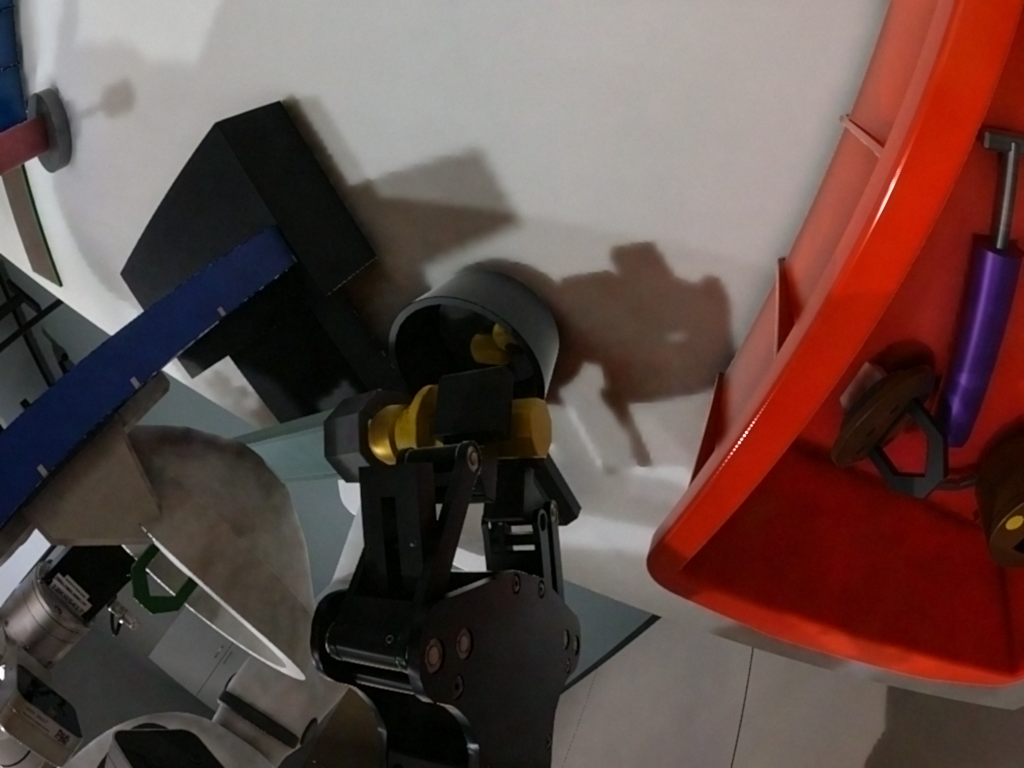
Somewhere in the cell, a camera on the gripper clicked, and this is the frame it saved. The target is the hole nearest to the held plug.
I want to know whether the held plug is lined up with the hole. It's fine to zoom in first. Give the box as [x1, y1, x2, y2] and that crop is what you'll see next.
[260, 290, 580, 610]
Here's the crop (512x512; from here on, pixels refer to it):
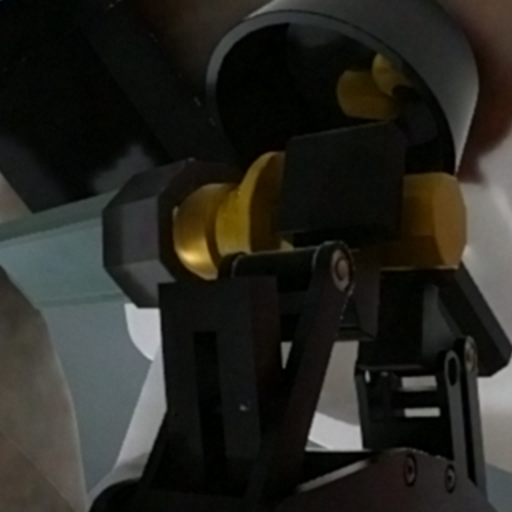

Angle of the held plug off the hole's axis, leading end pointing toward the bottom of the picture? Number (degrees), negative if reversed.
-6

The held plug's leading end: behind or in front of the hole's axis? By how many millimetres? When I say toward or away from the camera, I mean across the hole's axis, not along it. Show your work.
Leading end at x=196, y=233, hole at x=214, y=232
Gap along the axis ≈ 3.1 mm
Pushed straight in, it lands at x=186, y=235
Its miss has a component of 28.0 px toward the viewer
Scale that way ≈ 3.82 px/mm
Offset = 28.0 / 3.82 = 7.3 mm
Answer: in front, 7.3 mm

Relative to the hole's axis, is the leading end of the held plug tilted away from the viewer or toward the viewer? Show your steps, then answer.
If it were straight, the held plug would be seen about 40° from end-on
It's seen about 52° from end-on
Its back end leans 52 - 40 = 12° away from the viewer, so its leading end points toward the viewer
Answer: toward

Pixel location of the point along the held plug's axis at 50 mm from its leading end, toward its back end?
x=440, y=221

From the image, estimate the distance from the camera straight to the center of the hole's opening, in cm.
16.6 cm

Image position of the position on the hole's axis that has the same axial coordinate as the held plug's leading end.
x=224, y=230

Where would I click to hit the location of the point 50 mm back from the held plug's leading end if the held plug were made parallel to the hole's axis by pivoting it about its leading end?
x=405, y=193
